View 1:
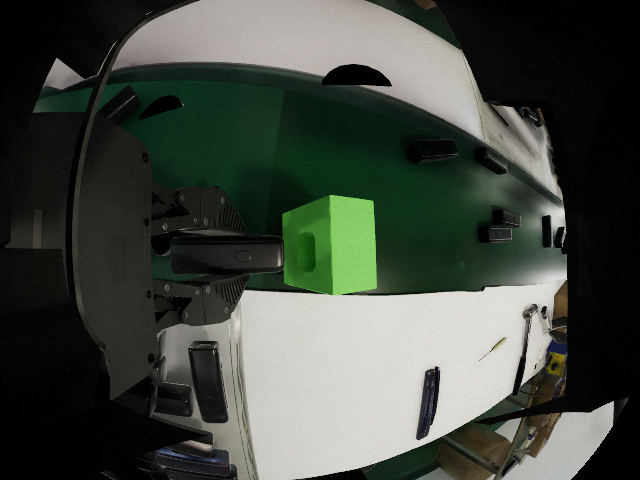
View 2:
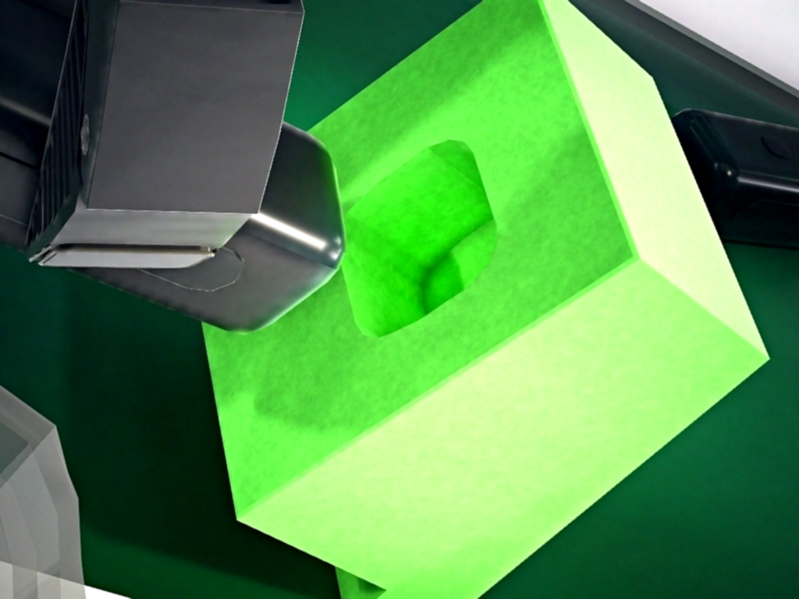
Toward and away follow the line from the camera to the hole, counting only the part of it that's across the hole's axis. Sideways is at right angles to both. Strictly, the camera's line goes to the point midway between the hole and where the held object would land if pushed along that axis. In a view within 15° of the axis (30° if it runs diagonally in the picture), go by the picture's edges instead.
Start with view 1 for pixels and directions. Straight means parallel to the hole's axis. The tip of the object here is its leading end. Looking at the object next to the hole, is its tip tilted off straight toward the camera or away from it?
Its tip is tilted off toward the camera.

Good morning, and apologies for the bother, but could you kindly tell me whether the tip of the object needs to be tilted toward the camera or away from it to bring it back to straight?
Away

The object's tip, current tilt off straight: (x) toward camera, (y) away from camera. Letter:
x

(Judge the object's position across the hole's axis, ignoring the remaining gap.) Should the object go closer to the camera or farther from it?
Closer
